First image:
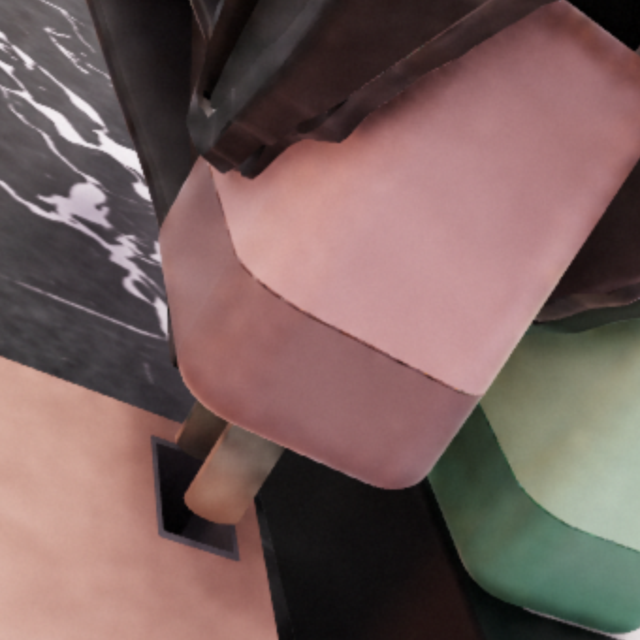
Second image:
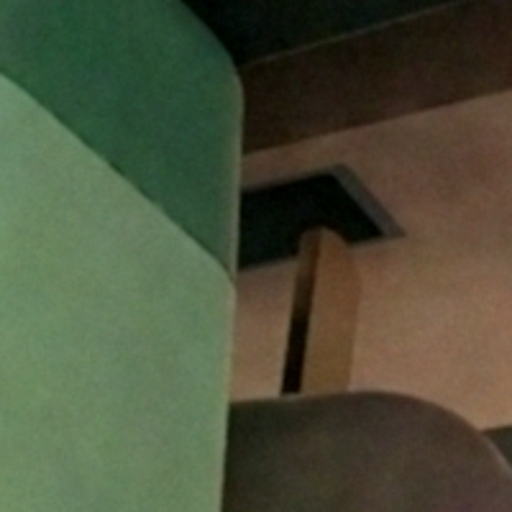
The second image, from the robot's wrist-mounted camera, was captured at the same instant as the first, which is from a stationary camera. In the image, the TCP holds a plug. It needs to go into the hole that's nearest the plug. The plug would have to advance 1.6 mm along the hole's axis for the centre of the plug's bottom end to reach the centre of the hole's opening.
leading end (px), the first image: (201,485)
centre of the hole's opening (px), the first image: (194,496)
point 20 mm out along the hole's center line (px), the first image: (279,353)
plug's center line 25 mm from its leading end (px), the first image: (317,296)
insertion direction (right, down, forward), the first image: [-0.54, 0.71, 0.46]
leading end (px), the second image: (238,254)
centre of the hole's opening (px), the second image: (240,231)
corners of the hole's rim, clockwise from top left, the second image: (94,227), (330,172), (387,235), (157,285)
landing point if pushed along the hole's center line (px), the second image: (239,231)
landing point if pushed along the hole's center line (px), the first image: (194,496)
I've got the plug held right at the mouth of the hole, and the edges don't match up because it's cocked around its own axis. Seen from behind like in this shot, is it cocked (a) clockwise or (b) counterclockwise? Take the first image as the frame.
a
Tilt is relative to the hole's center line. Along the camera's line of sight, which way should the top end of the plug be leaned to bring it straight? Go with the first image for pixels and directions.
Toward the camera
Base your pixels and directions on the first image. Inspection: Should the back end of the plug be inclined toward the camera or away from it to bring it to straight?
The back end should be inclined 6° toward the camera.
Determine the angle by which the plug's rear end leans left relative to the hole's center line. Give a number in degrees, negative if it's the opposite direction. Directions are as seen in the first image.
-1
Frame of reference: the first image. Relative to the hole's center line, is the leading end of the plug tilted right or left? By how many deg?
left, 1°
